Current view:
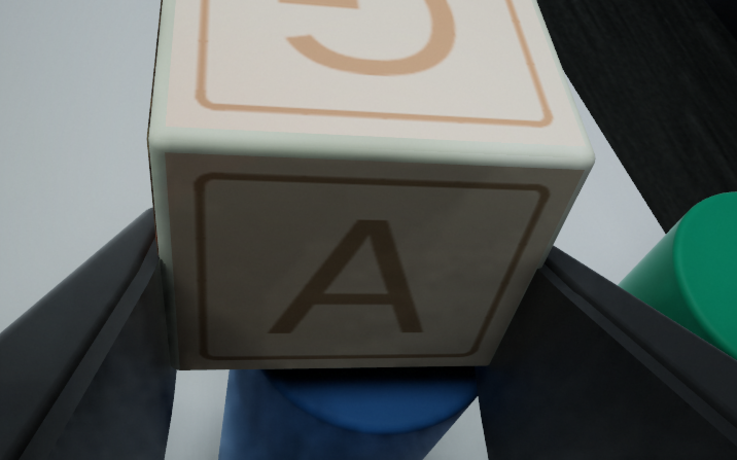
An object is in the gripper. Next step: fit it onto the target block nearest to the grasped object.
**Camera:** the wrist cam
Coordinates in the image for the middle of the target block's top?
(377, 297)
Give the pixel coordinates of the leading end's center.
(327, 251)
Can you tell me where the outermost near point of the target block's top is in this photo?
(334, 424)
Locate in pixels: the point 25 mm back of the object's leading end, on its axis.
(367, 58)
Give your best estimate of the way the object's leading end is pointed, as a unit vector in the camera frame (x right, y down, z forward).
[-0.18, 0.64, 0.75]
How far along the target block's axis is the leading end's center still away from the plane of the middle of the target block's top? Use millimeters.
3.6 mm
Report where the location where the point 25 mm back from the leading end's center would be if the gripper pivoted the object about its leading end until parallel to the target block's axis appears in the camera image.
(376, 88)
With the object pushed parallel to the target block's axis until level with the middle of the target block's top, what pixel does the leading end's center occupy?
(322, 268)
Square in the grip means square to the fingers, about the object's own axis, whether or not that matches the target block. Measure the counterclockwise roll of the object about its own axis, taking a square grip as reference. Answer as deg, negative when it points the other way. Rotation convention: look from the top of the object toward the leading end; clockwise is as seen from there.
3
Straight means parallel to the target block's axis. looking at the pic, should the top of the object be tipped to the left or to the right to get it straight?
right
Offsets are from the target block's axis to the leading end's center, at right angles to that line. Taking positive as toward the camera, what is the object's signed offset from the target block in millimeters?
-1.0 mm
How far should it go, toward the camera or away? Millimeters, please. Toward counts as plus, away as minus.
+1.0 mm
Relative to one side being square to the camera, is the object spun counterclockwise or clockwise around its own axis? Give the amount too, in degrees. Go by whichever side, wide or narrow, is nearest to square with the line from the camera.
Counterclockwise, 13 deg
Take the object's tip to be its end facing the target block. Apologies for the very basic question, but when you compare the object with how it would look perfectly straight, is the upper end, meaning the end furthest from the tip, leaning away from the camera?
Yes
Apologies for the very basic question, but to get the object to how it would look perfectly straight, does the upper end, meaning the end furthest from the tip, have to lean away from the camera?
No
